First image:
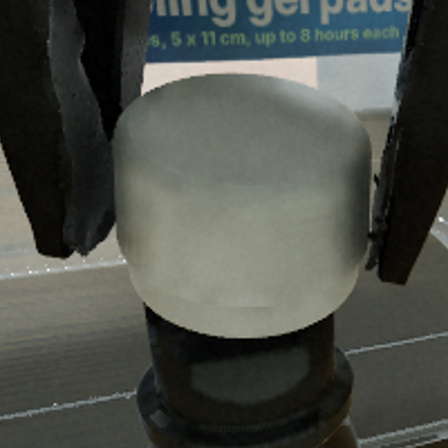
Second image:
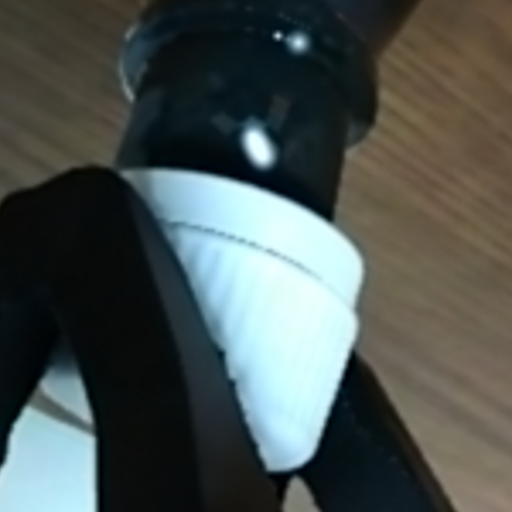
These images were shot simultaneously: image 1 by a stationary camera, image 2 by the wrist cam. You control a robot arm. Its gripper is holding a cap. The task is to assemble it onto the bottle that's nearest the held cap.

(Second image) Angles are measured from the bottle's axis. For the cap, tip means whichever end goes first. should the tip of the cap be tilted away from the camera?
yes

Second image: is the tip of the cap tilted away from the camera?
no

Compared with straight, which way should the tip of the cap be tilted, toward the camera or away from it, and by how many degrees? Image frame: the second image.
Away from the camera, 10°

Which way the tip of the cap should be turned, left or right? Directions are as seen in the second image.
It should be turned to the left.

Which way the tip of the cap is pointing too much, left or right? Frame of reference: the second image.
It points too much to the right.

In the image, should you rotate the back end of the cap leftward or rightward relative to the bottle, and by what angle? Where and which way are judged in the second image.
Rightward, 3°

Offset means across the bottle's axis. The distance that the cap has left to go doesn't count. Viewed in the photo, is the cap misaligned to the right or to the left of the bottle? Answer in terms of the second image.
Right

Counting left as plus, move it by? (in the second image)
1.6 mm
